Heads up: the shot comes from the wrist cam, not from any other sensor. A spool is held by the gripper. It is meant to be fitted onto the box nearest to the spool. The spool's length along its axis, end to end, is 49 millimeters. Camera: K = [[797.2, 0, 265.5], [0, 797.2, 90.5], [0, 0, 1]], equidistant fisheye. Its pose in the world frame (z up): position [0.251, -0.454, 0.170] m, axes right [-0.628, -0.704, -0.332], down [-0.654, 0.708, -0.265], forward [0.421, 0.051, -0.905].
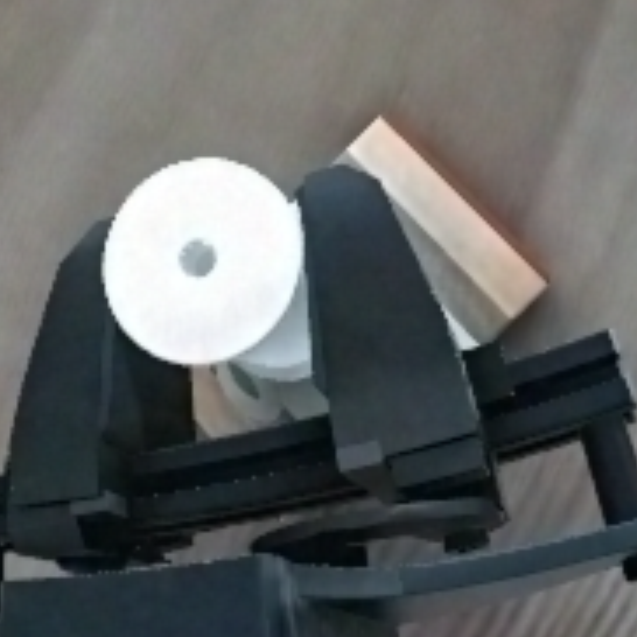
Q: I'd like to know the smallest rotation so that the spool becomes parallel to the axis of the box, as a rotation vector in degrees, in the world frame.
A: [-7, -3, 0]

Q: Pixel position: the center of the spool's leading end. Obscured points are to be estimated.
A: (286, 304)

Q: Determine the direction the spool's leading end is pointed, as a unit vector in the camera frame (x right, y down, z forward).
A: [0.28, 0.38, 0.88]

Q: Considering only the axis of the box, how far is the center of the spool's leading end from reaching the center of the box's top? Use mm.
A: Unclear from nearly end-on: roughly 0 to 13 mm. A side view would help.

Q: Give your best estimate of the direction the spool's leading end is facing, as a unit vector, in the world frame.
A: [-0.05, 0.11, -0.99]

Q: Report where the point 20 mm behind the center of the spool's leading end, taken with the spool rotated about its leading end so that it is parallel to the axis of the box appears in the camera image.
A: (250, 302)

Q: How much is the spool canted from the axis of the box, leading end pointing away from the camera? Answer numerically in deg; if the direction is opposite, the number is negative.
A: 3

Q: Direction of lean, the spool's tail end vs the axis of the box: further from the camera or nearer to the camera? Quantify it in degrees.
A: nearer, 3°

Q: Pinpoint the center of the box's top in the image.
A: (333, 321)

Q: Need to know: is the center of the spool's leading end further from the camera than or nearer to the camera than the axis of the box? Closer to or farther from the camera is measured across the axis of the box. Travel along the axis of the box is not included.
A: further

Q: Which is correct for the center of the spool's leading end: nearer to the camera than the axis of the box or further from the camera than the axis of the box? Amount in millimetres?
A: further, 9 mm

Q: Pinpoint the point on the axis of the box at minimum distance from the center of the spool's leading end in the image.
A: (328, 321)

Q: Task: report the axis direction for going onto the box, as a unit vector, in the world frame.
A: [0.00, 0.00, -1.00]

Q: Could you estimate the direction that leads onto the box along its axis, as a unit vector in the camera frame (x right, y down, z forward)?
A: [0.33, 0.26, 0.91]

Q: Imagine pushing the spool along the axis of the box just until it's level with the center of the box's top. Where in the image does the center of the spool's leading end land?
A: (292, 304)

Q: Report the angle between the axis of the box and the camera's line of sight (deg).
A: 15°

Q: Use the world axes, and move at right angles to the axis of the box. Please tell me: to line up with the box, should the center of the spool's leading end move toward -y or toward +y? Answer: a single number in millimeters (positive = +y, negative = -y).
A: -4

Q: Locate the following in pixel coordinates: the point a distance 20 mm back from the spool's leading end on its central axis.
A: (256, 289)

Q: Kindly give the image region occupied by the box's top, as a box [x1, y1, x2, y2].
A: [137, 108, 555, 524]

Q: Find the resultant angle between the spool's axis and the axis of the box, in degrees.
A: 7°
